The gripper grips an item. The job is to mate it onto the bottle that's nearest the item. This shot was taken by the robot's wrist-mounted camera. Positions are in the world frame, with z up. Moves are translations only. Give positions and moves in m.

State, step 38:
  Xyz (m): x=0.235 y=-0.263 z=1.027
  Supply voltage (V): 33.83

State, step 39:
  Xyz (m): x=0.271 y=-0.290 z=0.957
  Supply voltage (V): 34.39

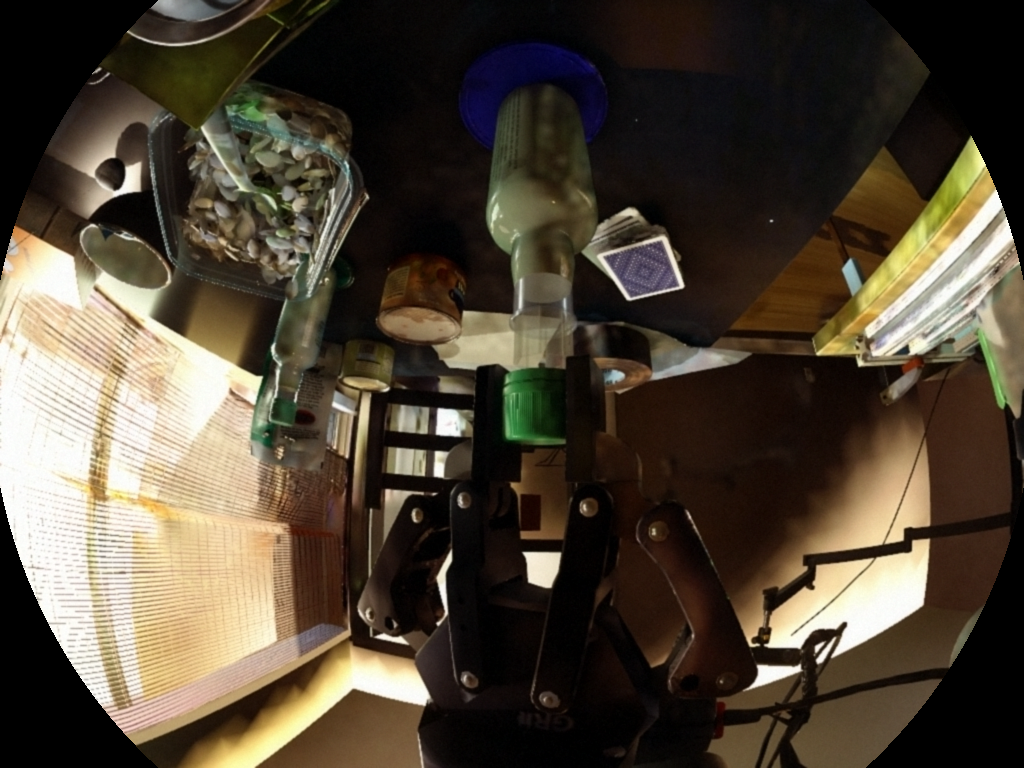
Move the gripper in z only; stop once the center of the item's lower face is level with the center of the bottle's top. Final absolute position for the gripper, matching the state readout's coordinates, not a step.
x=0.271 y=-0.290 z=0.951

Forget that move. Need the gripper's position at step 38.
x=0.235 y=-0.263 z=1.027
